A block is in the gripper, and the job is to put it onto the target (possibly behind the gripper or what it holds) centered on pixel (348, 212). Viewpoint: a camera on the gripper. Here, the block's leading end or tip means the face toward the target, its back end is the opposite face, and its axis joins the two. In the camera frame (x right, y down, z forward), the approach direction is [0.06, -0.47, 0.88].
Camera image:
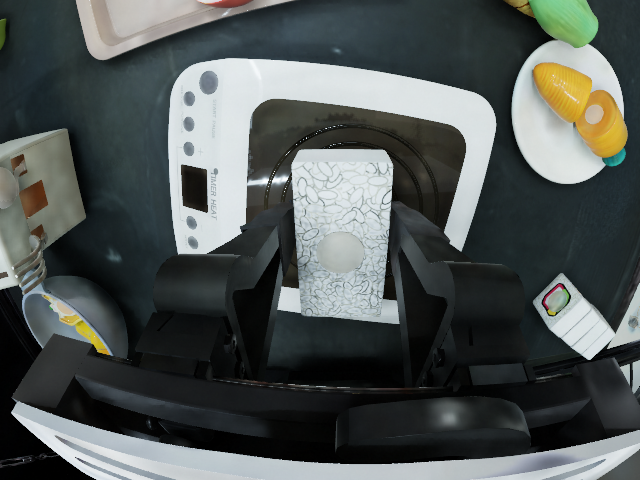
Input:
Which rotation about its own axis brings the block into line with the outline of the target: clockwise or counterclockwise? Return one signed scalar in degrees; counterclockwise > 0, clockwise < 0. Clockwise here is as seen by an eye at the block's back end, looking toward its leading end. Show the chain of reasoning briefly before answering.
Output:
Across its leading end, its midline runs from [301, 226] to [382, 227]
Matched to the target, that would run from [301, 221] to [381, 232]
So it's rolled about 8° counterclockwise
Answer: -8
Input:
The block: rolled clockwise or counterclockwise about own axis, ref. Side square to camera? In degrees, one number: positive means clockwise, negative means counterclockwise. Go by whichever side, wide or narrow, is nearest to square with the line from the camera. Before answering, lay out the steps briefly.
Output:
Across its leading end, its midline runs from [301, 226] to [382, 227]
Square to the camera, that would run from [301, 226] to [382, 227]
So it's rolled about 0°
Answer: 0
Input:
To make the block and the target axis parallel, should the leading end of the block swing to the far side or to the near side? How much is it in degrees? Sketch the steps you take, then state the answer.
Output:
Leading end at [342, 226]
20 mm back along its center line: [342, 249]
If it were straight, that would be at [341, 248]
The difference has a component of 0.1 px to the far side
At about 2.2 px/mm, that's 0.1 / 2.2 = 0.0 mm
Its back end leans asin(0.0 / 20) = 0° that way
Answer: 0 deg
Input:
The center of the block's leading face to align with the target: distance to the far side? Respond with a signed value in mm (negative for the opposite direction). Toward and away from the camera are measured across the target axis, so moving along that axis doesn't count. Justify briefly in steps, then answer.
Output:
Leading end at [342, 226], target at [348, 212]
Gap along the axis ≈ 31.6 mm
Pushed straight on, it lands at [342, 201]
Its miss has a component of 11.7 px to the near side
Scale that way ≈ 1.71 px/mm
Offset = 11.7 / 1.71 = 6.8 mm
Answer: 6.8
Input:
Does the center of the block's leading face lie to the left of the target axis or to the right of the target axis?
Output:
Left
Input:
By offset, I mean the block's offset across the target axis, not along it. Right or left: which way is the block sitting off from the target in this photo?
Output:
left
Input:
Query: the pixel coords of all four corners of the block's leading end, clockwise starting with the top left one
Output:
[297, 149], [386, 149], [377, 290], [305, 289]
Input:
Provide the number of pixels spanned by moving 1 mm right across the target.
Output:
1.8
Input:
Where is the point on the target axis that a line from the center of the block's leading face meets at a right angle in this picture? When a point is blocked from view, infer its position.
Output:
[349, 240]
